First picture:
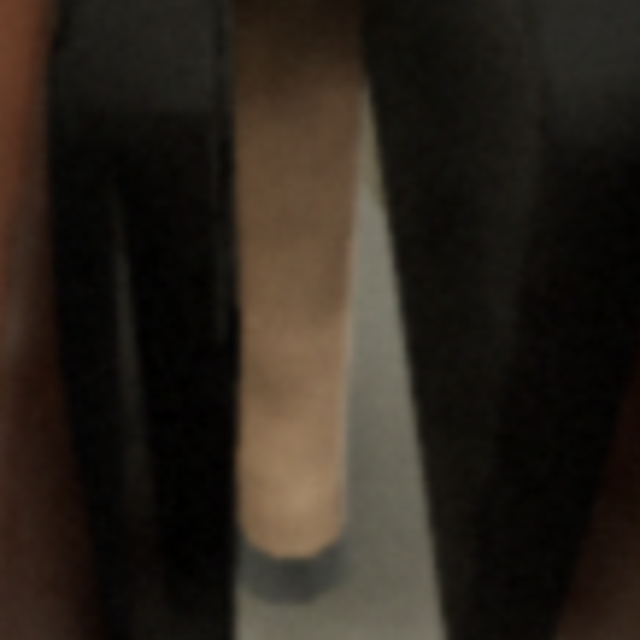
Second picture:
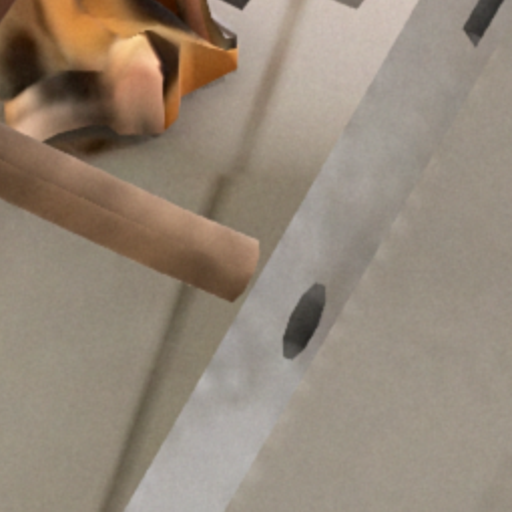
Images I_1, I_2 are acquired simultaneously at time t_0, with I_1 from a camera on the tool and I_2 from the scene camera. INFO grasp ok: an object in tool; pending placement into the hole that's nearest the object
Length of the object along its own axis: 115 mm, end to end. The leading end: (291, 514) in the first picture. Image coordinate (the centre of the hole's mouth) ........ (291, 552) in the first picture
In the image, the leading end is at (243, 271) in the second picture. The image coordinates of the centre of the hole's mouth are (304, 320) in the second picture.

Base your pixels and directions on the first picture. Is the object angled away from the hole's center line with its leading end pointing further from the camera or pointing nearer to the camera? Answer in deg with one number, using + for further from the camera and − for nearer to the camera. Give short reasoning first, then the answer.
If it were straight, the object would be seen about 34° from end-on
It's seen about 35° from end-on
Its tail end leans 35 - 34 = 1° further from the camera, so its leading end points nearer to the camera
So: -1

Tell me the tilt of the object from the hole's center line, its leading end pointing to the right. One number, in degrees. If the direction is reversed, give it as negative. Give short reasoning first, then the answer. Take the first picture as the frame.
Leading end at (291, 514)
30 mm back along its center line: (292, 196)
If it were straight, that would be at (284, 205)
The difference has a component of 8.6 px to the right
At about 18.79 px/mm, that's 8.6 / 18.79 = 0.5 mm
Its tail end leans asin(0.5 / 30) = 1° that way, so its leading end points to the left
So: -1

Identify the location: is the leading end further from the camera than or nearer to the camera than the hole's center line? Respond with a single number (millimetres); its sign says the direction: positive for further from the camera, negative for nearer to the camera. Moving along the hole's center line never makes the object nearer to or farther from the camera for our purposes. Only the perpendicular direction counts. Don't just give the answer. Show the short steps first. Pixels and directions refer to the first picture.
The first picture: leading end at (291, 514), hole at (291, 552)
The second picture: leading end at (243, 271), hole at (304, 320)
Let g be the gap along the axis, d the offset away from the first picture's camera, and s the offset to the right in the first picture
s ≈ 0.1 mm
In the first picture it looks 2.7 mm out along the axis: 0.53 g + 0.85 d = 2.7
In the second picture it looks 8.1 mm out along the axis: 0.94 g + 0.2 d + 0.28 s = 8.1
Solving: g = 9.1 mm, d = -2.5 mm
So: -2.5

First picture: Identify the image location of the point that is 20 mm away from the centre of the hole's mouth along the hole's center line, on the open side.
(287, 388)

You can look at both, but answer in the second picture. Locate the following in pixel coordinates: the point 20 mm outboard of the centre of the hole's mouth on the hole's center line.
(143, 247)

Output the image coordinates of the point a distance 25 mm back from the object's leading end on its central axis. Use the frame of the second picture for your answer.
(36, 179)

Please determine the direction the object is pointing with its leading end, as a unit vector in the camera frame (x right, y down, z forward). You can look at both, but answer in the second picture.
[0.88, 0.38, 0.28]

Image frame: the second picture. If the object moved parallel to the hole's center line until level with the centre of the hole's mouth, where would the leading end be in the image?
(316, 304)

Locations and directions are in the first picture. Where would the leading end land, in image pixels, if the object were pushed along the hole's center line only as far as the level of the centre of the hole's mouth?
(293, 581)

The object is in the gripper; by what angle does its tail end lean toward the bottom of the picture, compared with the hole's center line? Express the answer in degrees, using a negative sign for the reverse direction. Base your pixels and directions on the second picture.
+1
